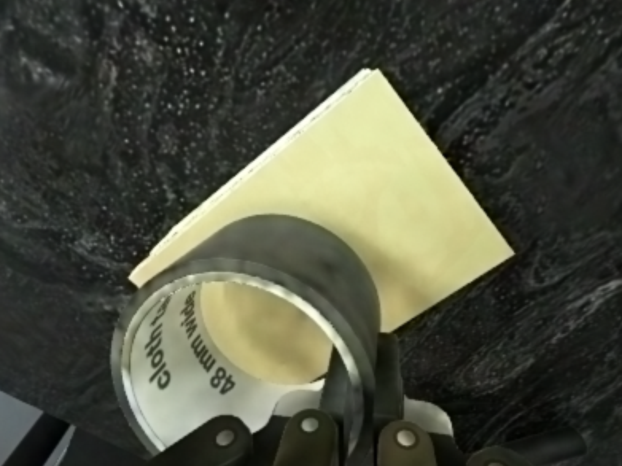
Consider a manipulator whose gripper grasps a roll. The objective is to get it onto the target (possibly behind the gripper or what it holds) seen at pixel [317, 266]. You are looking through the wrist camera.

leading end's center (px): [279, 310]
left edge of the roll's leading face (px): [186, 292]
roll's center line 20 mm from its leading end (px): [264, 337]
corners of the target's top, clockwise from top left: [125, 279], [378, 67], [516, 253], [274, 406]
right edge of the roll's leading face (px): [380, 330]
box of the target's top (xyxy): [125, 67, 516, 406]
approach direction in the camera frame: [0.01, -0.34, 0.94]
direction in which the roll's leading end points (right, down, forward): [0.18, -0.20, 0.96]
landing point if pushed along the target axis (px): [284, 280]

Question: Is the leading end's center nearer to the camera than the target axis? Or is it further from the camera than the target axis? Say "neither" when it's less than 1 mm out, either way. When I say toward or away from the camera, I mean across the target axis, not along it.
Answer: further

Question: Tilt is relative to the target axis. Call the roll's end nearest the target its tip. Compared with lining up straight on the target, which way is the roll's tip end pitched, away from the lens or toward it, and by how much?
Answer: Away from the lens, 7°

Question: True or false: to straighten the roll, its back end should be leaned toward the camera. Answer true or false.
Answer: false

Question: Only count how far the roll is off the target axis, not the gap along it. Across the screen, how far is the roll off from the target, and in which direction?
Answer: 15.6 mm to the left

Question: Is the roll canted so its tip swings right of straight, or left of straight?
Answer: Right

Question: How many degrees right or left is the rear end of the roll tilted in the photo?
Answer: 10° left.
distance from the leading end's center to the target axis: 18.2 mm
